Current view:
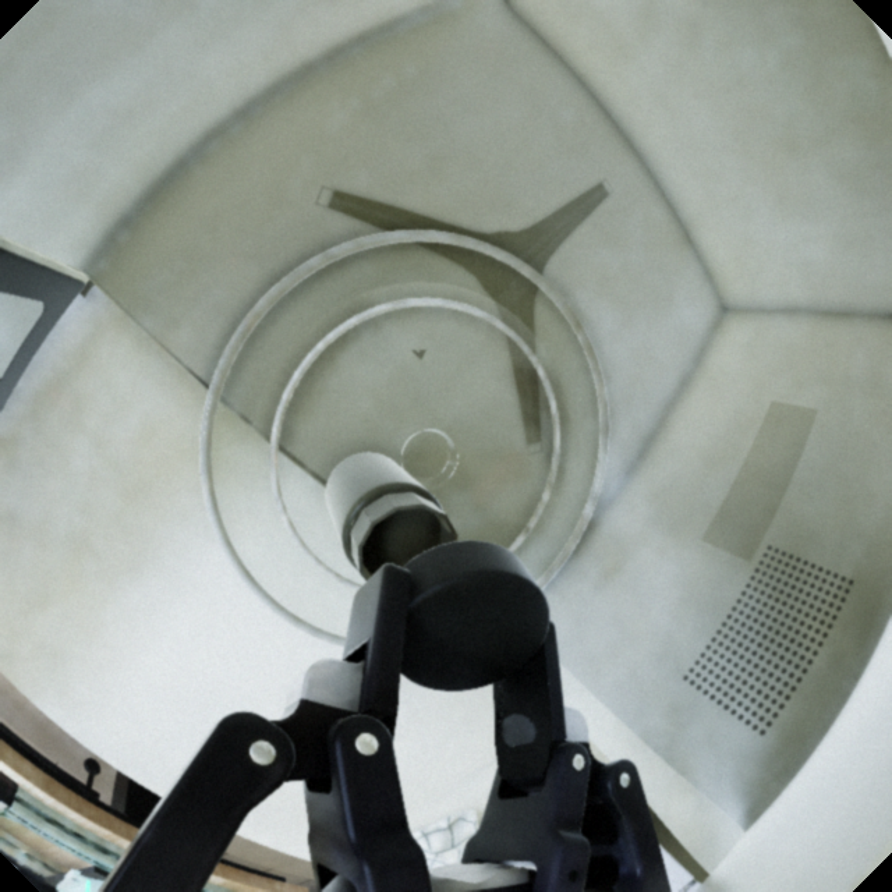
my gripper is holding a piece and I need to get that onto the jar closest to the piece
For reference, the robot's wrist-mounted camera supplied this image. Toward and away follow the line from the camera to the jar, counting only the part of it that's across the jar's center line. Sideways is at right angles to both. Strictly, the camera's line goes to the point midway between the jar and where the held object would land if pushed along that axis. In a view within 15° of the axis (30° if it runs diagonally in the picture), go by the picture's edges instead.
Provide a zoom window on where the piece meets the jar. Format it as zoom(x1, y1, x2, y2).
zoom(300, 470, 540, 710)
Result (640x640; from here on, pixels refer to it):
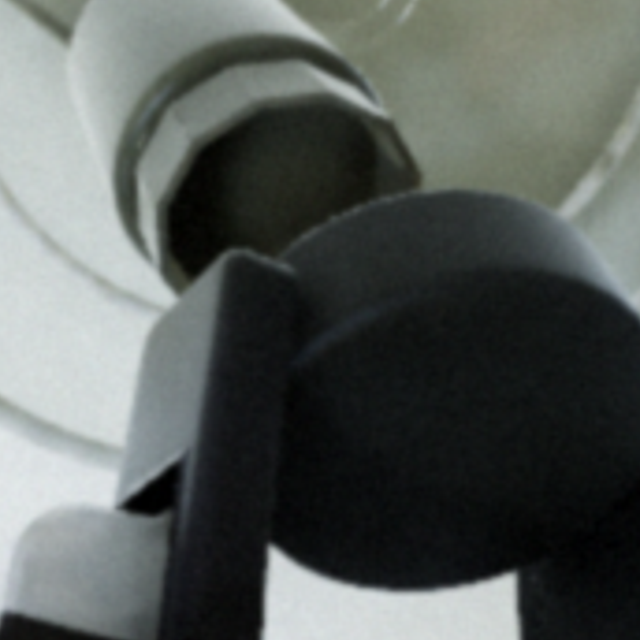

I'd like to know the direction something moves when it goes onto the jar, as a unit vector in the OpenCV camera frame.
[-0.38, -0.20, 0.90]

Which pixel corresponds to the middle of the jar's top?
(293, 224)

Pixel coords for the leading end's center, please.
(423, 351)

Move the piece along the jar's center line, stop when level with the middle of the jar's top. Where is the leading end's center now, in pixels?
(321, 222)

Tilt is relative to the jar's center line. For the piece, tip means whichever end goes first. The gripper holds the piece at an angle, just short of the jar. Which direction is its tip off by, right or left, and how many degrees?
Right, 12.0 degrees

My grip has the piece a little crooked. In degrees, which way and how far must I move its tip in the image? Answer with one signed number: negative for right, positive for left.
12.0°

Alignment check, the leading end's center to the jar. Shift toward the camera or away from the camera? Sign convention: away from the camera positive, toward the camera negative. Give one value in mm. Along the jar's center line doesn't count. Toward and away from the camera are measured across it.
-2.2

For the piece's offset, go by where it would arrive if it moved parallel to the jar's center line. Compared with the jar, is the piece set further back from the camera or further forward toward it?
Further back

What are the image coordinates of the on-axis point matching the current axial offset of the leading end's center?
(390, 356)

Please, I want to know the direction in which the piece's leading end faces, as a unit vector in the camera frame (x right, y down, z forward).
[-0.20, -0.30, 0.93]

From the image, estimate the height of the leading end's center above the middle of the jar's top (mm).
33.0 mm
